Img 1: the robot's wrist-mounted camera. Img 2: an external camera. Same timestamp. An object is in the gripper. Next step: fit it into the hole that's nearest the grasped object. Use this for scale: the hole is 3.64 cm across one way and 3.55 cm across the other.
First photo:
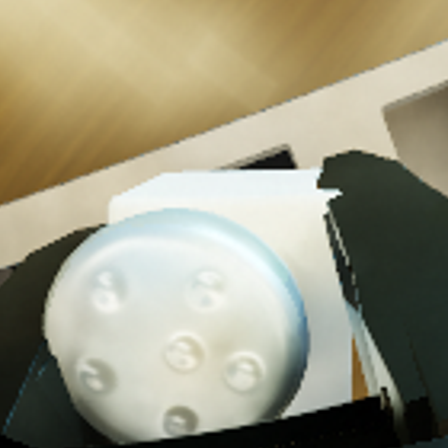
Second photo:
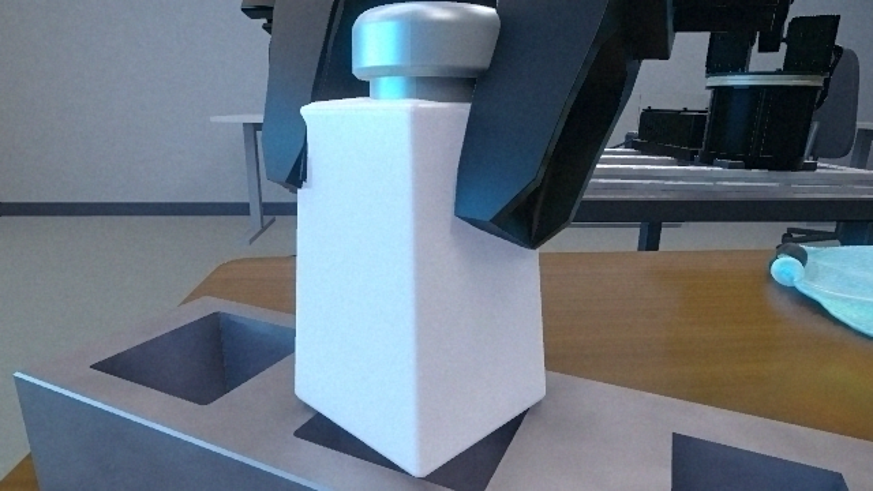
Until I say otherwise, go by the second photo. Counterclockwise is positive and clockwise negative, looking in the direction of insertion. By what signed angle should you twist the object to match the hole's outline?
+19°
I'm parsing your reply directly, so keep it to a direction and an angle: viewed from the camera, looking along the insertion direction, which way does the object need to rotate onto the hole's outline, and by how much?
counterclockwise 19°
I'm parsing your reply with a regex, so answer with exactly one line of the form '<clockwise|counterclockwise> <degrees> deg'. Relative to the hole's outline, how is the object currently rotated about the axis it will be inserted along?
clockwise 19 deg
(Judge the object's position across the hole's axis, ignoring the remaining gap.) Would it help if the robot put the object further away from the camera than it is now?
No
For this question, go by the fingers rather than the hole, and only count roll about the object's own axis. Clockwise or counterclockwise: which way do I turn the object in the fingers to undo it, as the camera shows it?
counterclockwise
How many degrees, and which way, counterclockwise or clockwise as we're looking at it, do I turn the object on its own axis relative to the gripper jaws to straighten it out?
13 degrees counterclockwise
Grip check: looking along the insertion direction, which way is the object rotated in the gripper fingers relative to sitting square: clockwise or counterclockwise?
Clockwise
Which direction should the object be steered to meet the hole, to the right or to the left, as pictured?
It should be steered to the right.
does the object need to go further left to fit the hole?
no
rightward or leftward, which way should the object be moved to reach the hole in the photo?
rightward
